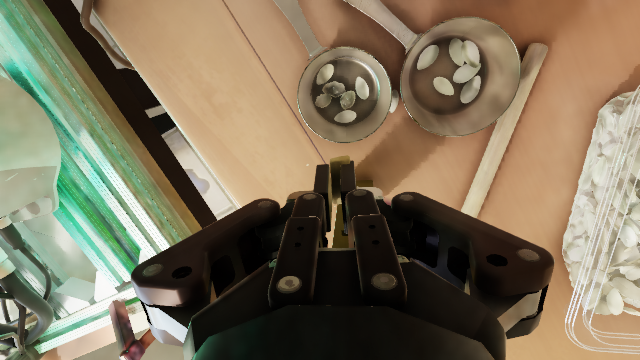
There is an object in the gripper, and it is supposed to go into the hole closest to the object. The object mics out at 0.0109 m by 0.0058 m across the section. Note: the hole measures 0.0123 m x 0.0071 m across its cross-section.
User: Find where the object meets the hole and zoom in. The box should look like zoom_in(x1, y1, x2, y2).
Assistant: zoom_in(270, 120, 400, 250)
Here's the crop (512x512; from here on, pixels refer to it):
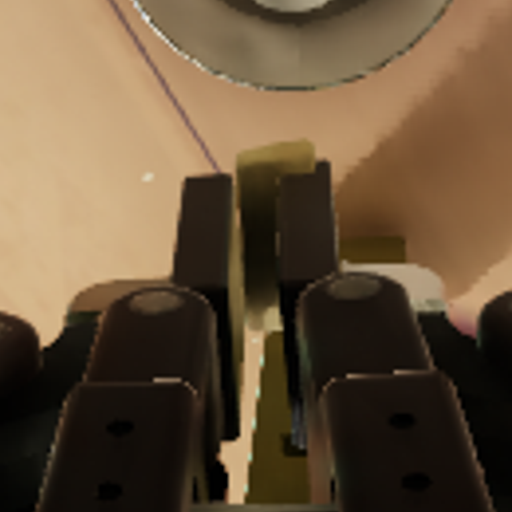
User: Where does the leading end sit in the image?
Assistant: (280, 329)
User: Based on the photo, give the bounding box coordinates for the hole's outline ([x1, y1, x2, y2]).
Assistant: [280, 432, 365, 457]
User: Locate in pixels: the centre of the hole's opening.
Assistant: (322, 445)
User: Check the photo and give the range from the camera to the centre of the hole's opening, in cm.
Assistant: 20.7 cm
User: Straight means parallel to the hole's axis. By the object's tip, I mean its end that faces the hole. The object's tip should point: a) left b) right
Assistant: b
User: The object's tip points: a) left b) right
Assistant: a
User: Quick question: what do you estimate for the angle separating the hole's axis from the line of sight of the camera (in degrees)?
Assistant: 62°
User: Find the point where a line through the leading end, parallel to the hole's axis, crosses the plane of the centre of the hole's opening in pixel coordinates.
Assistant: (289, 447)
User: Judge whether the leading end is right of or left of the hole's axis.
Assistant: Left
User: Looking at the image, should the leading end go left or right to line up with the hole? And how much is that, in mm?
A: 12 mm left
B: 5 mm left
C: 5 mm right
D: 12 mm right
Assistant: C
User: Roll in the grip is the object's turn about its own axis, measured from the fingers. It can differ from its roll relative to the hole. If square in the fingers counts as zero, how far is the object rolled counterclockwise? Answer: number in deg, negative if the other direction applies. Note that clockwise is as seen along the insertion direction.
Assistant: -1
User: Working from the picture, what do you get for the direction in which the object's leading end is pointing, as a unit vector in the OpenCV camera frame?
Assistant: [0.06, 0.91, 0.41]
